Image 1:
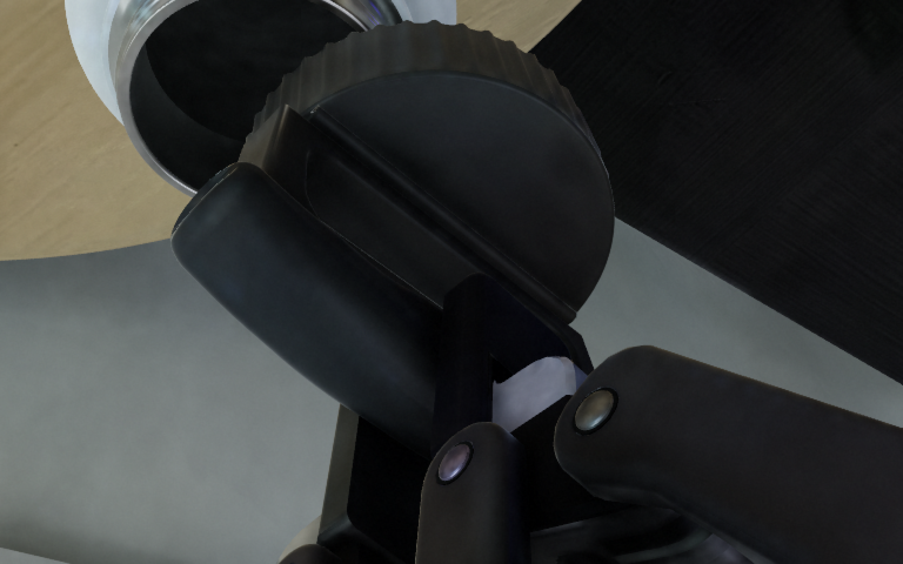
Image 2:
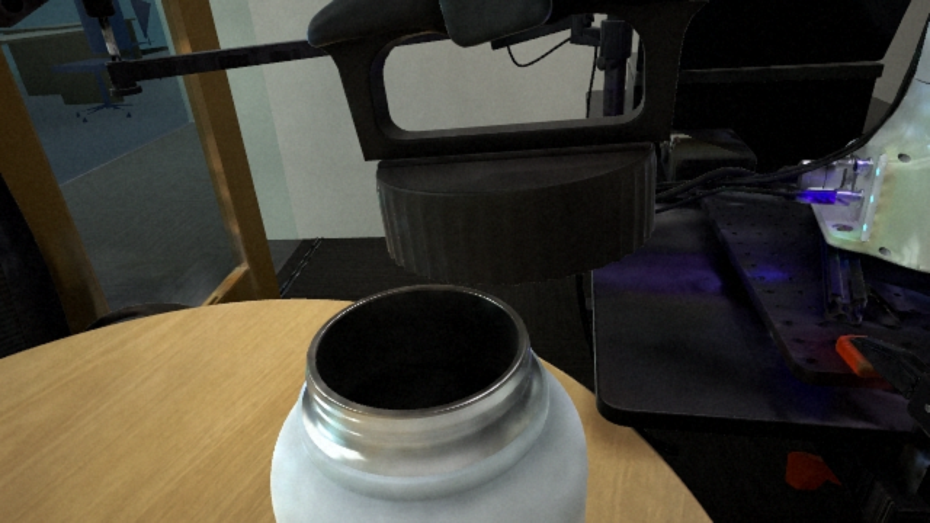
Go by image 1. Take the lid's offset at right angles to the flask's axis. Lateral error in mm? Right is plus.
30 mm
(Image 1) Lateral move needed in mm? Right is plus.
-30 mm
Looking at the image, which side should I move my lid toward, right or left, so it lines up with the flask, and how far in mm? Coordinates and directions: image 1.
Left, 30 mm
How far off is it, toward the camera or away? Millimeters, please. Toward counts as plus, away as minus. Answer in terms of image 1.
-3 mm
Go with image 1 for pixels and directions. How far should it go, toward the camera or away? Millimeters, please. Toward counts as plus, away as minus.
+3 mm
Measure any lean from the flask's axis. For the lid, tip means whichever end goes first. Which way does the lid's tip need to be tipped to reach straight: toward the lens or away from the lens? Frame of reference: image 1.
Toward the lens, by 6°.
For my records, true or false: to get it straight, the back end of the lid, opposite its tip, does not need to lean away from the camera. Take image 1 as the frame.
False
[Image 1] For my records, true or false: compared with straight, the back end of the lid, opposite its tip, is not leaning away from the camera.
True
